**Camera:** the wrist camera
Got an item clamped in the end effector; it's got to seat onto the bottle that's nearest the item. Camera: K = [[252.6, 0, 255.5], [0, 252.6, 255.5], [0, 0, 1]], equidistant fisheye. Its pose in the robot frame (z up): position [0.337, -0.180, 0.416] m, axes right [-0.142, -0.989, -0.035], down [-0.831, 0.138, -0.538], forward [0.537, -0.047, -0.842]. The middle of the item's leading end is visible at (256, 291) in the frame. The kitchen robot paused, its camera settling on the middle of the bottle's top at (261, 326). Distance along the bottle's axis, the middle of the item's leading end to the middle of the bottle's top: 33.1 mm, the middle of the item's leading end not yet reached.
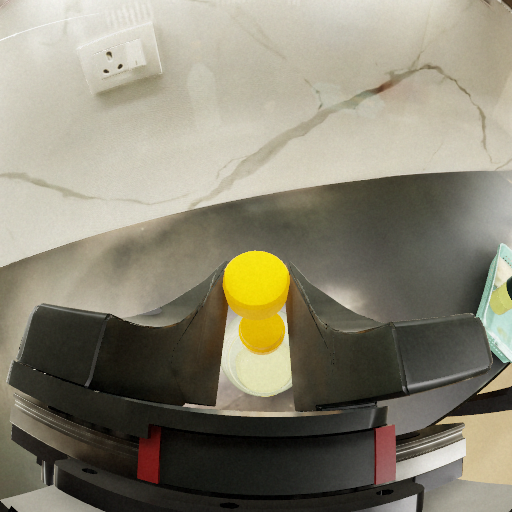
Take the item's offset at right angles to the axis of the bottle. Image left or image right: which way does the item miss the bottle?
Image left
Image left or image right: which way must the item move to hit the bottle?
Image right
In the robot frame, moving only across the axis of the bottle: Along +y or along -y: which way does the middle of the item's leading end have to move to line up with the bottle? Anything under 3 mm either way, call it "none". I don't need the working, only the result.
none
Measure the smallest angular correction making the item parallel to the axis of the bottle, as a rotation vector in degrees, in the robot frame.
[-1, -2, 0]
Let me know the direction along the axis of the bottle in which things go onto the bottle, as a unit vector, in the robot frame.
[0.00, 0.00, -1.00]
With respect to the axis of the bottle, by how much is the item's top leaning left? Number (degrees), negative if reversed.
-0.8
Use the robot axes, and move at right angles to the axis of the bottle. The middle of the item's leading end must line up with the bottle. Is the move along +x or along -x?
-x
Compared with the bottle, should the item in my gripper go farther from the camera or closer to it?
It should go closer to the camera.
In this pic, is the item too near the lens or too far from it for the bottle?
Too far
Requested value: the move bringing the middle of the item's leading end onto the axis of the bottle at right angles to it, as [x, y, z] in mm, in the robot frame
[-9.9, -0.8, 0.0]
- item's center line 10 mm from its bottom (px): (256, 282)
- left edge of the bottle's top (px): (240, 328)
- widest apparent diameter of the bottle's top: 43 px
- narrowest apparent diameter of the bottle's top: 40 px
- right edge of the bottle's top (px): (283, 325)
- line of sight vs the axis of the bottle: 16.5°
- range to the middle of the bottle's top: 16.2 cm
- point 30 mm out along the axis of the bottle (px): (260, 310)
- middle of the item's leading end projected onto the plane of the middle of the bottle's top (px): (258, 312)
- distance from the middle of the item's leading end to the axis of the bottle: 9.9 mm
